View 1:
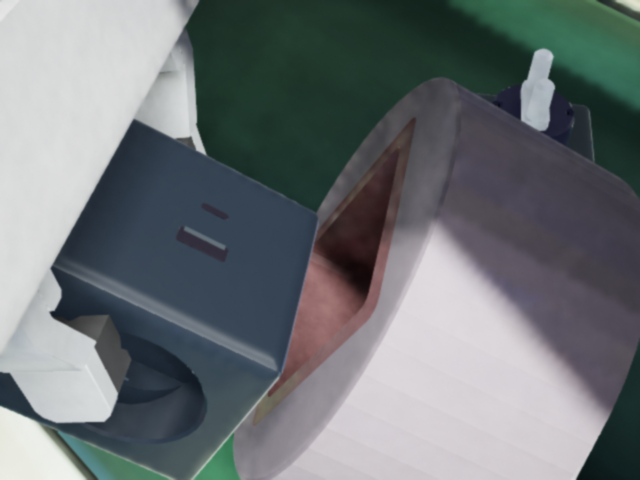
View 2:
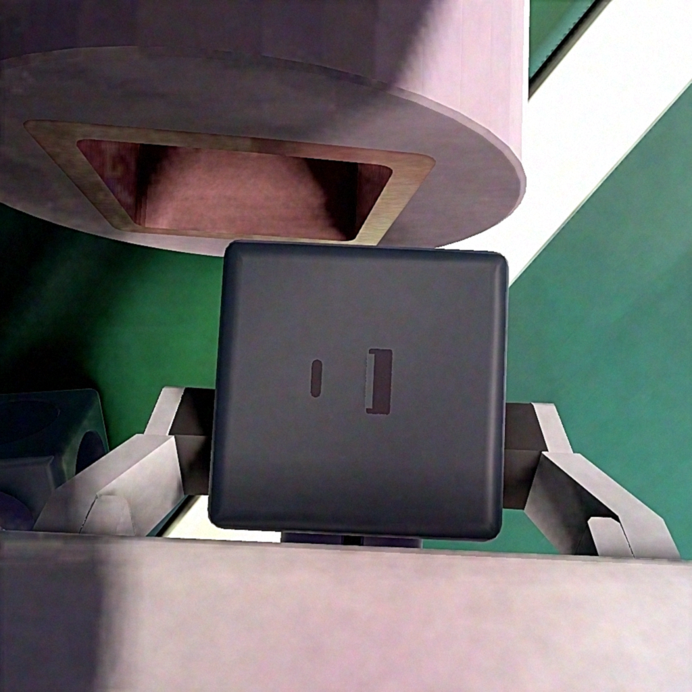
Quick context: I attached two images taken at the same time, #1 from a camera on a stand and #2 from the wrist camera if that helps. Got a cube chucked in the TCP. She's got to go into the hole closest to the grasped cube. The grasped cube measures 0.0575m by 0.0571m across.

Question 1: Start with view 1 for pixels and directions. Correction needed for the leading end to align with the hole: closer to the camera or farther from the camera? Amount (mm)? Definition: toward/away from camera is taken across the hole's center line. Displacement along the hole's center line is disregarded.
Farther, 11.6 mm
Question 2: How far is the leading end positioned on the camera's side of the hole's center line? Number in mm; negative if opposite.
11.6
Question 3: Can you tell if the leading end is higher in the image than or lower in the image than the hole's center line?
Lower
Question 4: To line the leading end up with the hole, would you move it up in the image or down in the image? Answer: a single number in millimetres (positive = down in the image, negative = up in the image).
-27.5
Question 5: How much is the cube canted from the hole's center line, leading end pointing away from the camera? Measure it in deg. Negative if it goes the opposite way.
-1
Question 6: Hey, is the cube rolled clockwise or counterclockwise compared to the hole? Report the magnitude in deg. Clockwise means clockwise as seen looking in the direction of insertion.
Counterclockwise, 8 degrees
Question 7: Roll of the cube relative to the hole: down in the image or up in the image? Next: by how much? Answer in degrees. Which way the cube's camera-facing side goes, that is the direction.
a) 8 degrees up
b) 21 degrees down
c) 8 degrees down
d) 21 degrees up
a
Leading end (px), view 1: (259, 350)
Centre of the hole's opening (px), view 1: (333, 272)
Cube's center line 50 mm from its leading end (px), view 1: (81, 266)
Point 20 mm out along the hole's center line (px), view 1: (270, 240)
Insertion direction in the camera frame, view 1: [0.87, 0.44, 0.22]
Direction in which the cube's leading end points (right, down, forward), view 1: [0.87, 0.45, 0.21]
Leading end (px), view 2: (363, 267)
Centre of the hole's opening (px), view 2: (243, 201)
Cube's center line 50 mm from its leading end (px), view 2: (354, 478)
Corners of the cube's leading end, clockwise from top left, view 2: (229, 233), (506, 245), (457, 292), (265, 282)
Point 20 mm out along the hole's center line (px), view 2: (238, 289)
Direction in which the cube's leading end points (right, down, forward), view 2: [0.05, -1.00, 0.08]
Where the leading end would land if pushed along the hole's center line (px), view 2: (365, 220)
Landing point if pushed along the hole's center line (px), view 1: (298, 369)
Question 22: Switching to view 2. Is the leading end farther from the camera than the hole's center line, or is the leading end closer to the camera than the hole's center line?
Farther
